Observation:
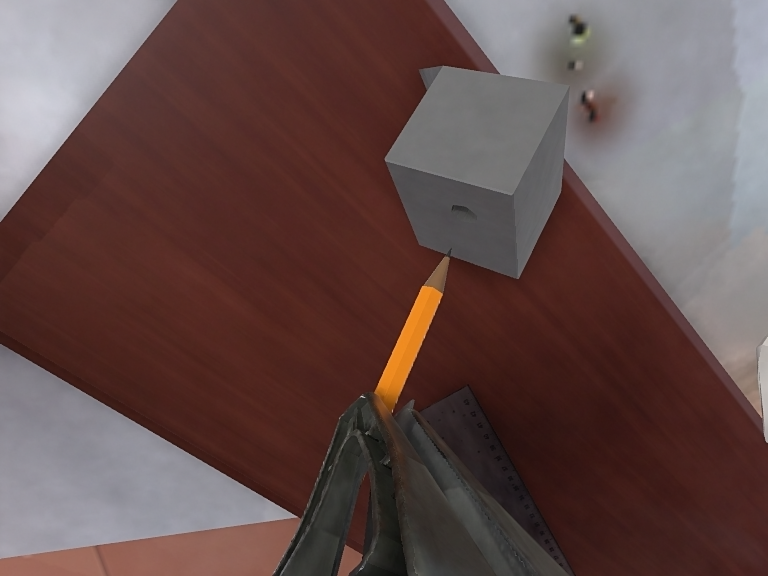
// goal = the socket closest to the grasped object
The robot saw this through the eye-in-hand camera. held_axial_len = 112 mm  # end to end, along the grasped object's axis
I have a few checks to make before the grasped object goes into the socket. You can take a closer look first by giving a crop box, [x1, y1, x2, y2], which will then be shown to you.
[360, 160, 540, 340]
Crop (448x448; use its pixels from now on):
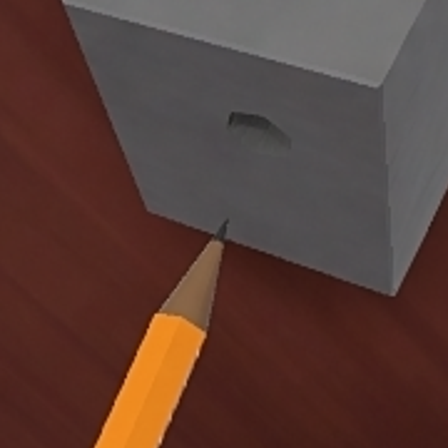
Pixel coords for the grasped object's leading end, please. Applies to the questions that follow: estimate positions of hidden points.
[227, 218]
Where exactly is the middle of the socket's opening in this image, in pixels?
[258, 134]
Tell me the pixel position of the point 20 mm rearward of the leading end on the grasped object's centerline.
[170, 349]
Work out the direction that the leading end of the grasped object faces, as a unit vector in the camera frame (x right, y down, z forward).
[0.41, -0.85, 0.34]
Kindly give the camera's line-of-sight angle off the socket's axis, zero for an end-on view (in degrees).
62
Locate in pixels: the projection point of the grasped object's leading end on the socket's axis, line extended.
[219, 207]
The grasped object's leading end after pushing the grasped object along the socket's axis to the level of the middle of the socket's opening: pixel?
[266, 147]
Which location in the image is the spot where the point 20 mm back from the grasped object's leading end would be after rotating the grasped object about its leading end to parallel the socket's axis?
[158, 346]
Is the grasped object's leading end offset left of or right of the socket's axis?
Right
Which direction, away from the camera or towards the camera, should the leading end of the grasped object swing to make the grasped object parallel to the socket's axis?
Towards
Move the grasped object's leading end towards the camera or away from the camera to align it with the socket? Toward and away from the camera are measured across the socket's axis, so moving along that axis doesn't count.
Towards
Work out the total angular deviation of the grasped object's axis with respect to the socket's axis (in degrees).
6
